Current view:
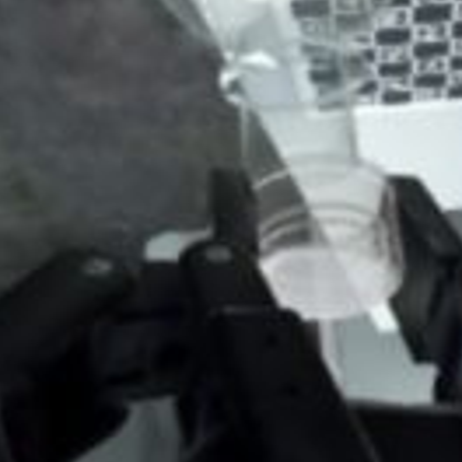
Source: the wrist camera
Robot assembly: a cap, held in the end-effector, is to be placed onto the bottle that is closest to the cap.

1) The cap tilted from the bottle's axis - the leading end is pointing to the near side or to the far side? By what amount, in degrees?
17° to the far side
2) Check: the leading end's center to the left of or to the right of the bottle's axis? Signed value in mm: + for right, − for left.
+2.1
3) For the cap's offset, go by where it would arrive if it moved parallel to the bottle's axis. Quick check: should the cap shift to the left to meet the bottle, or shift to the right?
It should shift to the left.
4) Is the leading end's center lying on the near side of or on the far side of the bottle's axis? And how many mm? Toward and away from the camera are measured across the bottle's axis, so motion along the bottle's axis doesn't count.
0.2 mm to the near side
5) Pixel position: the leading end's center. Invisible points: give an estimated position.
[314, 199]
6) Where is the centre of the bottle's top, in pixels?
[293, 86]
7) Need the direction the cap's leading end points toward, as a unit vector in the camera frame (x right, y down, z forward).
[0.03, -0.80, 0.60]
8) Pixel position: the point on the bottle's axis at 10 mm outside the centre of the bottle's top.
[297, 130]
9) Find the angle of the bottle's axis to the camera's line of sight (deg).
64
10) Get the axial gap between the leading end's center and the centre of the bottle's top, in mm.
25.2
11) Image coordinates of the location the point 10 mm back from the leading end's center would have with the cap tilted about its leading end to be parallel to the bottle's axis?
[319, 247]
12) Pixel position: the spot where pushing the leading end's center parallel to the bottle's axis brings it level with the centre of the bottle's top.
[303, 85]
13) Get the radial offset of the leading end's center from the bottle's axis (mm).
2.1
